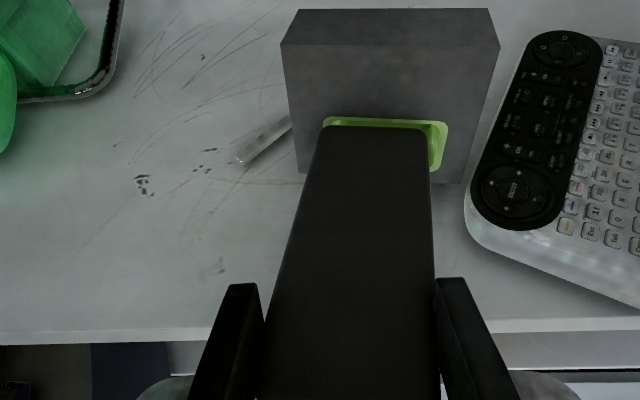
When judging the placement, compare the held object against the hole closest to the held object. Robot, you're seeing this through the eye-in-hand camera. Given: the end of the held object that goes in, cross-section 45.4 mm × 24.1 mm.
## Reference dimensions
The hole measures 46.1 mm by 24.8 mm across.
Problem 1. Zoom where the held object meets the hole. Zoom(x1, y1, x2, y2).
zoom(190, 10, 580, 400)
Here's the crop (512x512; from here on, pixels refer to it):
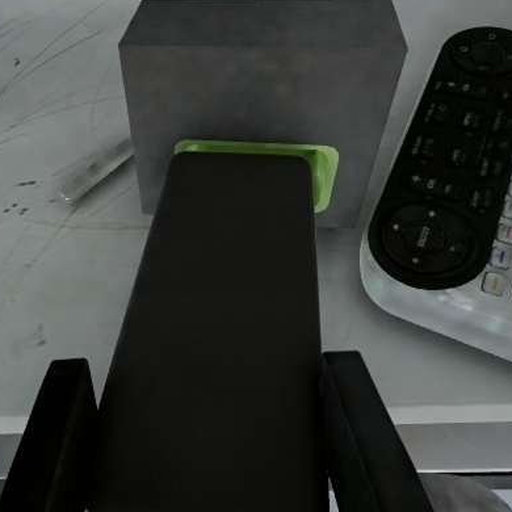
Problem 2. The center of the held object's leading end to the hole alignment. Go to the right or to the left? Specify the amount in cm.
0.4 cm right
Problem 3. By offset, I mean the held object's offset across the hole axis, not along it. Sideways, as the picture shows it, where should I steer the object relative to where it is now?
Further right
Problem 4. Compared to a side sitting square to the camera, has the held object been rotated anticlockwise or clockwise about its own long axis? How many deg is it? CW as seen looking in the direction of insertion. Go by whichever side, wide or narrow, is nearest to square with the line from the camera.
3.4 deg anticlockwise
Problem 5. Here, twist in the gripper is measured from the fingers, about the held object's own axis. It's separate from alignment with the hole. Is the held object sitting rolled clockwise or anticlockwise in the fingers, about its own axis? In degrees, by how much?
0.6 deg clockwise
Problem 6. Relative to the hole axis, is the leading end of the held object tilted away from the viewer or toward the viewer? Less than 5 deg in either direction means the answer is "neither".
neither
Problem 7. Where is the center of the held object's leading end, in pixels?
(239, 177)
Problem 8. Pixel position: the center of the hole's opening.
(252, 177)
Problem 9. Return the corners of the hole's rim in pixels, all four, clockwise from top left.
(183, 143), (330, 150), (317, 209), (186, 201)
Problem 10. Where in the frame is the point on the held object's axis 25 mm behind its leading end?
(233, 229)
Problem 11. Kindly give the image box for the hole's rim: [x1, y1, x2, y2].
[183, 143, 330, 209]
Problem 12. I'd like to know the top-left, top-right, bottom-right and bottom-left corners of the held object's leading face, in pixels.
(177, 147), (306, 152), (298, 206), (180, 199)
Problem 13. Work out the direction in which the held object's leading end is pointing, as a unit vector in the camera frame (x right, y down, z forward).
[0.17, -0.72, 0.68]
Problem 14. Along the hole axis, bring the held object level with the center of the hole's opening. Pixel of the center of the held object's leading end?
(239, 176)
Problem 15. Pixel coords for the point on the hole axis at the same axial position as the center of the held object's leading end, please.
(252, 179)
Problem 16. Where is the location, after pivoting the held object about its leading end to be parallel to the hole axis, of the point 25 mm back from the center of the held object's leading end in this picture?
(233, 230)
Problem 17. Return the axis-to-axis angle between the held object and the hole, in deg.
1.2
